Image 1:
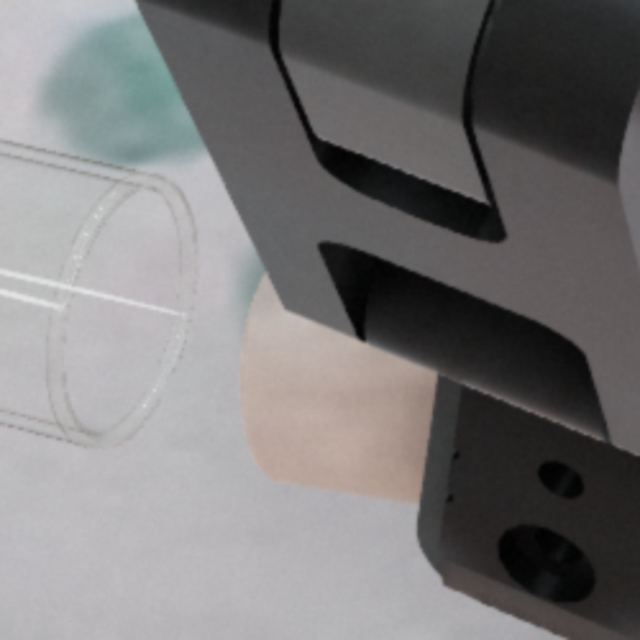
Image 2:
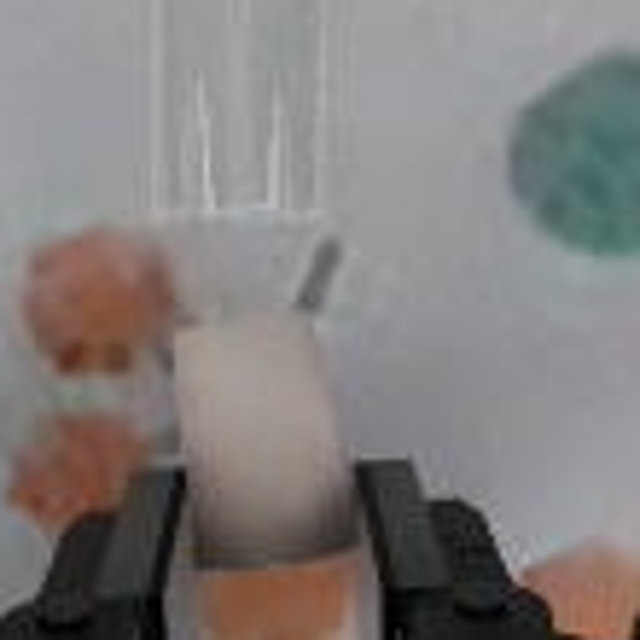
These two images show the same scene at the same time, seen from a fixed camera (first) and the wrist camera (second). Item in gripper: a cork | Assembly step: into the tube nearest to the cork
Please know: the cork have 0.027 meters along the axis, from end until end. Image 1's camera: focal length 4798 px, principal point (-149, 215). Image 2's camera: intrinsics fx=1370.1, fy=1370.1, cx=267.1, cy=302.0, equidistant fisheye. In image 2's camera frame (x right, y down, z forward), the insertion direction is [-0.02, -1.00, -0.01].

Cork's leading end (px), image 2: (240, 322)
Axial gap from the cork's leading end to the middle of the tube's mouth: 11.7 mm
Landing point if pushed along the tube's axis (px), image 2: (238, 218)
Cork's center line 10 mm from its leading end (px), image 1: (420, 375)
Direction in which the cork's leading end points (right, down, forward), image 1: [-0.89, -0.06, 0.46]
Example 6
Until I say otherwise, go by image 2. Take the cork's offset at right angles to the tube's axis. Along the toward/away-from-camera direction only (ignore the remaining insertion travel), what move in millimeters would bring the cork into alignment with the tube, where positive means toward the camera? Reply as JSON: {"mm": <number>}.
{"mm": 1.2}
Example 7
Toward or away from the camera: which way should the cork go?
Toward the camera
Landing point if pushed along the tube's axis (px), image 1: (132, 327)
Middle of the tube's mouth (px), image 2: (240, 218)
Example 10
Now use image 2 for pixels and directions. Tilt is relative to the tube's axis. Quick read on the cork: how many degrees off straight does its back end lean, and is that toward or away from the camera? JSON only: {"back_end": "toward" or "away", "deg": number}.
{"back_end": "toward", "deg": 4}
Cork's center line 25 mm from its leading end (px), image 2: (275, 540)
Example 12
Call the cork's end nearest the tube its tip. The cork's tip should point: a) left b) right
b
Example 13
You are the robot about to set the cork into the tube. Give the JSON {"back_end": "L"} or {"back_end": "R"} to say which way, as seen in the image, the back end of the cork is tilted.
{"back_end": "R"}
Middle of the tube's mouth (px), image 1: (131, 313)
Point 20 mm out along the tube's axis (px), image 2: (243, 396)
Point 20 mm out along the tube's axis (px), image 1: (390, 377)
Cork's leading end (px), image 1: (282, 365)
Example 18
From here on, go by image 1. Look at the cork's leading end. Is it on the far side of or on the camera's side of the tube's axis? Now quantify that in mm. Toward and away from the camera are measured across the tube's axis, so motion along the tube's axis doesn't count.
Far side, 0.7 mm
